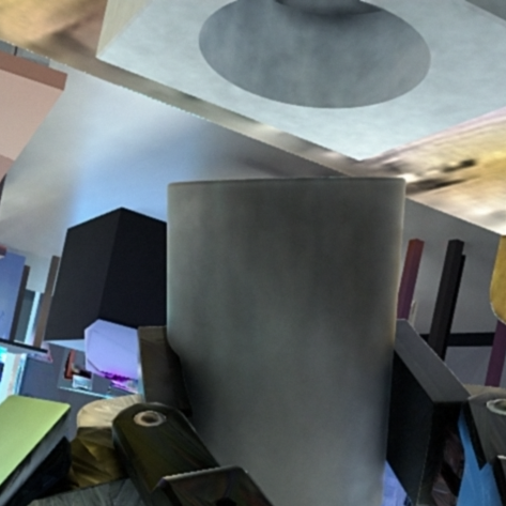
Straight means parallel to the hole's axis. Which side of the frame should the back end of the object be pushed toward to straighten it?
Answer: Left
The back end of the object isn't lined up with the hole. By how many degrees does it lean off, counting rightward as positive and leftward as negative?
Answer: +10.2°
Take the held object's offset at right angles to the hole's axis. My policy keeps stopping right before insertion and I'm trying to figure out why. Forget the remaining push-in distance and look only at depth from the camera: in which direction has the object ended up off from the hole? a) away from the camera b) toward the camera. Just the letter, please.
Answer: b
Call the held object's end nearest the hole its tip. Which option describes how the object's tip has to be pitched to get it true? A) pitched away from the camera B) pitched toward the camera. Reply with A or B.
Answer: A
